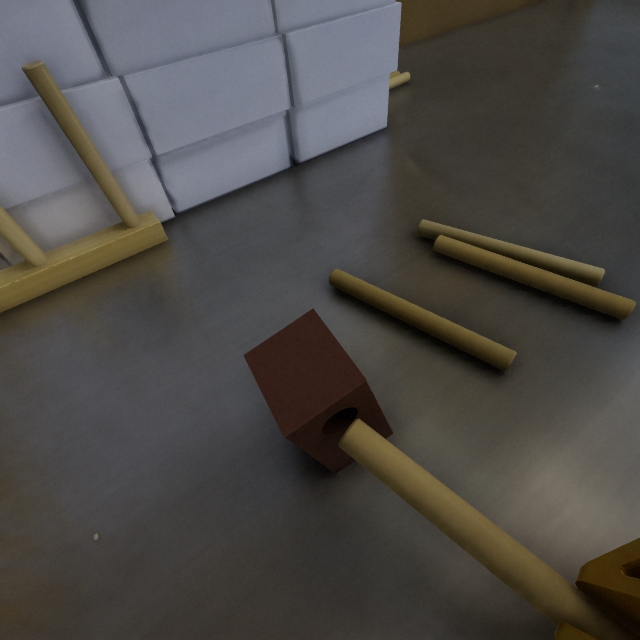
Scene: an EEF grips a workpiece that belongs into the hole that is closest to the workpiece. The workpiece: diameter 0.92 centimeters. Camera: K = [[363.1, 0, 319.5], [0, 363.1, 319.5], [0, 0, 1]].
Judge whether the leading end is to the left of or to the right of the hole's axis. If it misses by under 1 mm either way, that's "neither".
neither
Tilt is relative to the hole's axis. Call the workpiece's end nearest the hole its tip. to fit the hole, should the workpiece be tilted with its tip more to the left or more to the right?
right
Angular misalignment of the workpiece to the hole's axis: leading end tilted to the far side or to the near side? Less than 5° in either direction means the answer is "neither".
near side
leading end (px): (347, 431)
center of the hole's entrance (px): (339, 421)
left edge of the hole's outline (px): (322, 433)
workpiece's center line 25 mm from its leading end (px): (428, 496)
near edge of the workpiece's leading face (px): (347, 428)
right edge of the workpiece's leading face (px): (357, 417)
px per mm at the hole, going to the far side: 1.5
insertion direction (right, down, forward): [-0.47, -0.64, 0.61]
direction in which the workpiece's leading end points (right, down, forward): [-0.78, -0.54, 0.32]
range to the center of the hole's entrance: 10.4 cm
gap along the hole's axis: 3.6 mm
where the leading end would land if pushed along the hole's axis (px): (340, 420)
